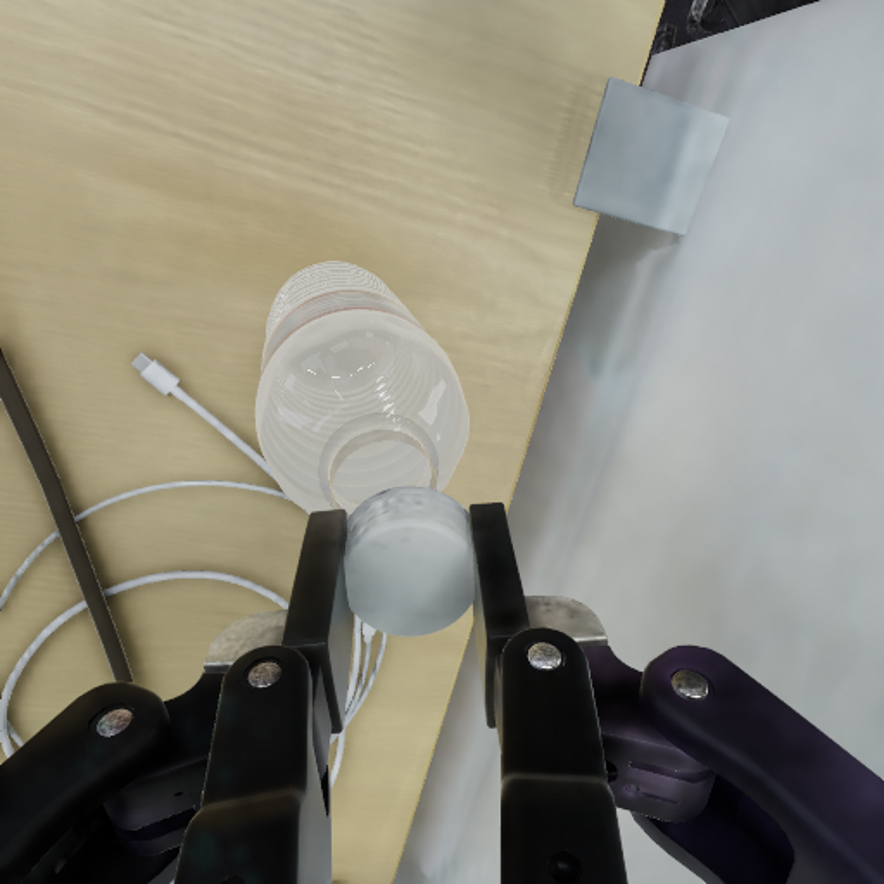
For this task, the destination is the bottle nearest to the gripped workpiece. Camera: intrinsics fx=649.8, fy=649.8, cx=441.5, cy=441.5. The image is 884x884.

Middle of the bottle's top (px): (381, 476)
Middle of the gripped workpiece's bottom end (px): (410, 548)
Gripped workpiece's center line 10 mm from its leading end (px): (410, 576)
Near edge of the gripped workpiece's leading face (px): (391, 487)
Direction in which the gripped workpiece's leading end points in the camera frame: [-0.05, -0.38, 0.92]
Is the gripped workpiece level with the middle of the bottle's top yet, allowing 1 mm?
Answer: No
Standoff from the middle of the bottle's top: 31.7 mm
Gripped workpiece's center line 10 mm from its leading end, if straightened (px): (419, 575)
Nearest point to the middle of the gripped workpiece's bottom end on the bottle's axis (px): (400, 541)
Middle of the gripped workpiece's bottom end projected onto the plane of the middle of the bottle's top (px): (388, 482)
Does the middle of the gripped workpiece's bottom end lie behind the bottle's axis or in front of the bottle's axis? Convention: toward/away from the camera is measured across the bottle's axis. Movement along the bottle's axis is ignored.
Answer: Behind
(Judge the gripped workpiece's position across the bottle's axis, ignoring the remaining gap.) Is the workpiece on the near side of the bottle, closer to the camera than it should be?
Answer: No
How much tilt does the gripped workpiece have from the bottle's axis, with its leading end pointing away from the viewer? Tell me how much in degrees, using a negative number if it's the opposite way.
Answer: +2
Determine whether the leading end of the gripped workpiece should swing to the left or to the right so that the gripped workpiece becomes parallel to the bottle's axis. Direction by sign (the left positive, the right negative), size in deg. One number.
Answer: +9
